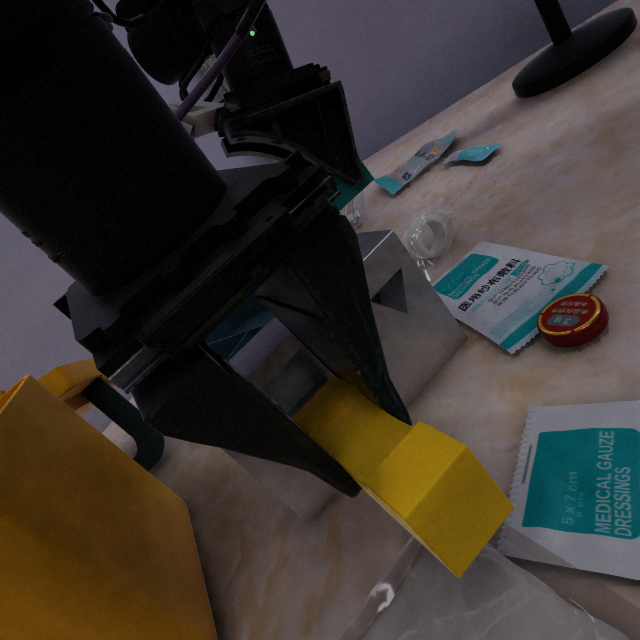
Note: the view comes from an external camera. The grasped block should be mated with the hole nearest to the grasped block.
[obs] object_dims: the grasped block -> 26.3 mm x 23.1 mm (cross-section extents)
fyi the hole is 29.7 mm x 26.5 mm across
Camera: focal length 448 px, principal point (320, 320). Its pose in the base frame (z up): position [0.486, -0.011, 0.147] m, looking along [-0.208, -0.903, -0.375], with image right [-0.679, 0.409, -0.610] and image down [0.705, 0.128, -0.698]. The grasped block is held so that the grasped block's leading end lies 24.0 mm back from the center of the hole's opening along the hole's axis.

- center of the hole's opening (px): (304, 387)
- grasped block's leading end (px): (332, 417)
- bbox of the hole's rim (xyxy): [261, 343, 344, 430]
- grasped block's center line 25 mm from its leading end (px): (362, 439)
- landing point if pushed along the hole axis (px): (308, 400)
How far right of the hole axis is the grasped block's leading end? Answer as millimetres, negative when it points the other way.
2.0
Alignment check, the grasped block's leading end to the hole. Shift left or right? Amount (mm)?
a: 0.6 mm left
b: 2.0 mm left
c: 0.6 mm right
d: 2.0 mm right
b
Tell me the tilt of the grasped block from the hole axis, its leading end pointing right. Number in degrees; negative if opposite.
0.9
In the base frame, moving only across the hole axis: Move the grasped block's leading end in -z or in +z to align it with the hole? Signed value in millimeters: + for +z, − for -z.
5.8
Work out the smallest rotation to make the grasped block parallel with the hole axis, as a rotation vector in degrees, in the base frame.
[-2, 0, 0]
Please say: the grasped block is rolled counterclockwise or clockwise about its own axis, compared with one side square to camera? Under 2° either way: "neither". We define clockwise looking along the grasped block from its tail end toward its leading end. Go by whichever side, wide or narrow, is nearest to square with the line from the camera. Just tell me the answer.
clockwise
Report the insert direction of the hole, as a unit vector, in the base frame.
[0.00, -1.00, 0.00]
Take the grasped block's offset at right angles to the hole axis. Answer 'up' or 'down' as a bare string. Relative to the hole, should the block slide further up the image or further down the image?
up
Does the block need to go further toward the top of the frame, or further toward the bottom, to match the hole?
Further toward the top
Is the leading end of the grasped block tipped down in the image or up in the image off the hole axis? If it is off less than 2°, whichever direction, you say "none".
none
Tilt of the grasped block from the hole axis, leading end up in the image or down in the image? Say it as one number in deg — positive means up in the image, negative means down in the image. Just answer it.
-1.4
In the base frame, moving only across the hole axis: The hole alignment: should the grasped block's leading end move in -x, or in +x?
-x
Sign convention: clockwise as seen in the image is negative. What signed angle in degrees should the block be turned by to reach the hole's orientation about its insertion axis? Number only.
1.6
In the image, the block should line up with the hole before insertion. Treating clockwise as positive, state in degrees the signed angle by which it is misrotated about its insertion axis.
+1.6°
